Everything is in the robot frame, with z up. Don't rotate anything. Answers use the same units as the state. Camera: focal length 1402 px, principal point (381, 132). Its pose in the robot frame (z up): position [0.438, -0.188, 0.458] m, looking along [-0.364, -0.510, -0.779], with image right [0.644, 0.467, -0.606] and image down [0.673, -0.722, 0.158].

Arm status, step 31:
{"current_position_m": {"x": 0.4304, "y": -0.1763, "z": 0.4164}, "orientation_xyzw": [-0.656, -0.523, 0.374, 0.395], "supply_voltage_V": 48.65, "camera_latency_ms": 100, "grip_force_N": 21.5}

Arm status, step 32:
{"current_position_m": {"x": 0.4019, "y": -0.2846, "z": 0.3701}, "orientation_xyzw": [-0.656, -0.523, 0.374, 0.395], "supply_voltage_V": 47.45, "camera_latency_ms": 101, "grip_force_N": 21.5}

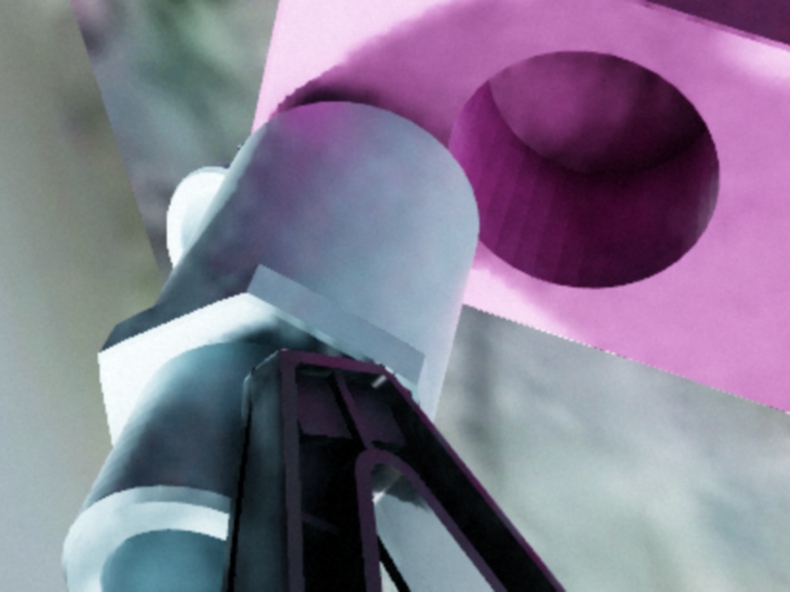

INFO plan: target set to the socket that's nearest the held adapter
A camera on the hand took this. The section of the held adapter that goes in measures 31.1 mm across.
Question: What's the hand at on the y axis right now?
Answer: -0.2846 m

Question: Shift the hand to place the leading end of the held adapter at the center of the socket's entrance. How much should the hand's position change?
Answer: {"x": 0.0160, "y": 0.0183, "z": -0.0136}

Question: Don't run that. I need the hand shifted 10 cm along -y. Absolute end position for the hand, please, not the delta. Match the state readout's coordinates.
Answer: {"x": 0.4019, "y": -0.3846, "z": 0.3701}
